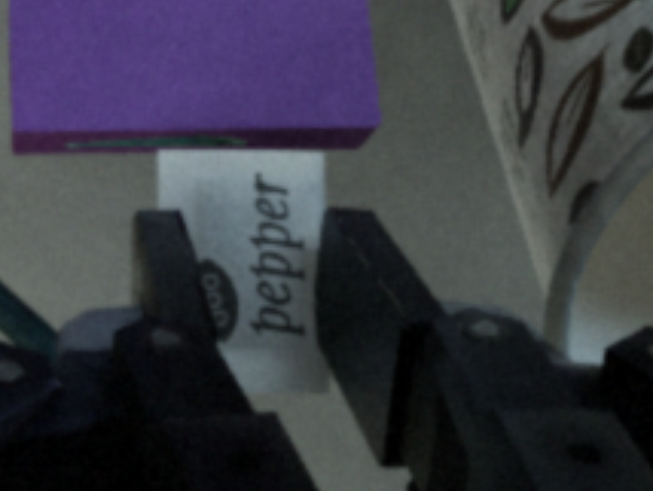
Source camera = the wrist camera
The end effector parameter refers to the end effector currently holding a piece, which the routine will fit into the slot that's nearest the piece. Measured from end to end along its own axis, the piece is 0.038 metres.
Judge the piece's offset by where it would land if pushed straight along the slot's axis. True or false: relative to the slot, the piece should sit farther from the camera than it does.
True
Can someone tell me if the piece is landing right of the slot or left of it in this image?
It's landing right of it.
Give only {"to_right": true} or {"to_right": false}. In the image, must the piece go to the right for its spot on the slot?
{"to_right": false}
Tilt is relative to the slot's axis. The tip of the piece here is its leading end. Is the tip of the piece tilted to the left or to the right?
The tip is tilted to the right.
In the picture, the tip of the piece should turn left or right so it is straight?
left
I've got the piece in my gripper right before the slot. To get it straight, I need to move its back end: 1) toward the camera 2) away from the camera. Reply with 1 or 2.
1
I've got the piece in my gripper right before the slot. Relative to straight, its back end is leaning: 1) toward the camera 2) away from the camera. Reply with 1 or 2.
2
